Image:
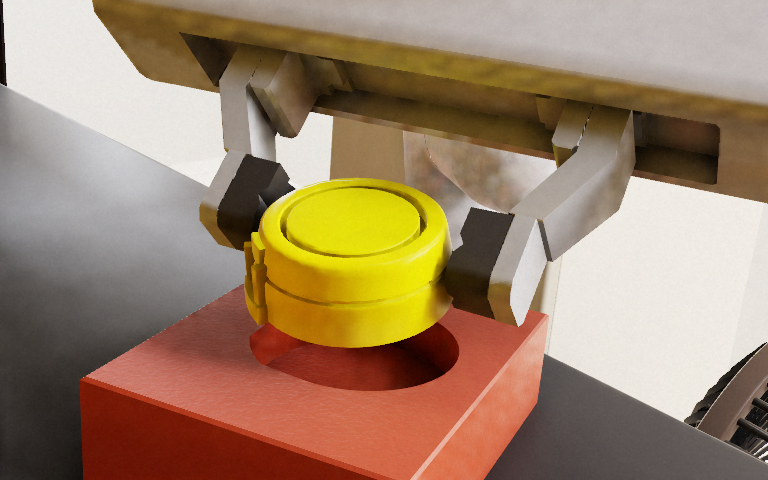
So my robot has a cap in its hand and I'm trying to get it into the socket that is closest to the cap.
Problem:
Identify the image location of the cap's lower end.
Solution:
(350, 290)
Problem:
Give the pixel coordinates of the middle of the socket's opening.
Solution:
(354, 342)
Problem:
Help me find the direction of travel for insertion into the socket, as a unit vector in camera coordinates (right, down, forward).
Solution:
[-0.07, 0.93, 0.35]
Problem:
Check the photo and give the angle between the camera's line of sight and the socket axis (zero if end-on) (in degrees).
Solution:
63.7°
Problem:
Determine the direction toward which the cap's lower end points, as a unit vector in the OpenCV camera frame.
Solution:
[0.01, 0.86, 0.51]
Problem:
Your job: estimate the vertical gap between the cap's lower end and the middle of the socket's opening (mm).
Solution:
12.0 mm
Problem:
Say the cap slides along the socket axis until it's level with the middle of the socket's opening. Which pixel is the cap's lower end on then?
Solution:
(347, 339)
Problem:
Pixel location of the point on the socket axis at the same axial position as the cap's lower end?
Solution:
(358, 293)
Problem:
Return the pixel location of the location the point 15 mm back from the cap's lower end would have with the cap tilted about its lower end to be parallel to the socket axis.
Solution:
(354, 227)
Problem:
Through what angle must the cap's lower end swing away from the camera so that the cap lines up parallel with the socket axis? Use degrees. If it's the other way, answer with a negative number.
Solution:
-10.3
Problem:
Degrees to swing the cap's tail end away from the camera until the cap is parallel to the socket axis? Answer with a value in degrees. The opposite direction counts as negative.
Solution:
10.3
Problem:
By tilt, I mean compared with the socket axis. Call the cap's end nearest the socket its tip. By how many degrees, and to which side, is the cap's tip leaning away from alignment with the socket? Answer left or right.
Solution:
4.8 degrees, right
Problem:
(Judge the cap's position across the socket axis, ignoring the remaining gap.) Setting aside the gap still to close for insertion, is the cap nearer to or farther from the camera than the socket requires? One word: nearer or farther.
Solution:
farther
